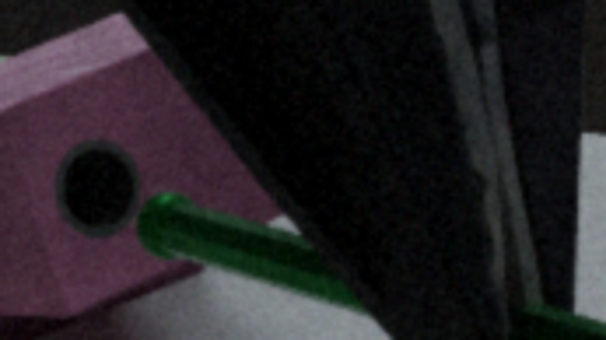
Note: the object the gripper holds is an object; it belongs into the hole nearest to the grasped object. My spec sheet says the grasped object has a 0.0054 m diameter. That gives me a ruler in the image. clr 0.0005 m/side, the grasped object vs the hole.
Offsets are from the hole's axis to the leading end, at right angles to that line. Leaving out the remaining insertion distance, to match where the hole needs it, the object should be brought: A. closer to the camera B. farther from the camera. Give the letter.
A
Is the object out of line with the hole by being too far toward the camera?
No
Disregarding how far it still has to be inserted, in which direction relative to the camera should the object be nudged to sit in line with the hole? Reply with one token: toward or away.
toward
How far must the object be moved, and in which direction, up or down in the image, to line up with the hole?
2.6 mm up
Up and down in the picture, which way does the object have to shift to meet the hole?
Up
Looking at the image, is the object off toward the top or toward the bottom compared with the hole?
It's off toward the bottom of the image.
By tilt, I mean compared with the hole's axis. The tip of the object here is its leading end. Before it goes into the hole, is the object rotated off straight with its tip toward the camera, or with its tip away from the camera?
It's rotated with its tip toward the camera.
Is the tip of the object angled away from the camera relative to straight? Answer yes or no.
no
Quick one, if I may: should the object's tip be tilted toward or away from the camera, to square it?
Away
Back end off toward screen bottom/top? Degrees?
Toward screen bottom, 9°
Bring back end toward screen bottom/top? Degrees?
Toward screen top, 9°
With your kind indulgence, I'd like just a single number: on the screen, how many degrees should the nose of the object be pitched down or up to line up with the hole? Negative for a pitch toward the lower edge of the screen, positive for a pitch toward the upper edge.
-9°
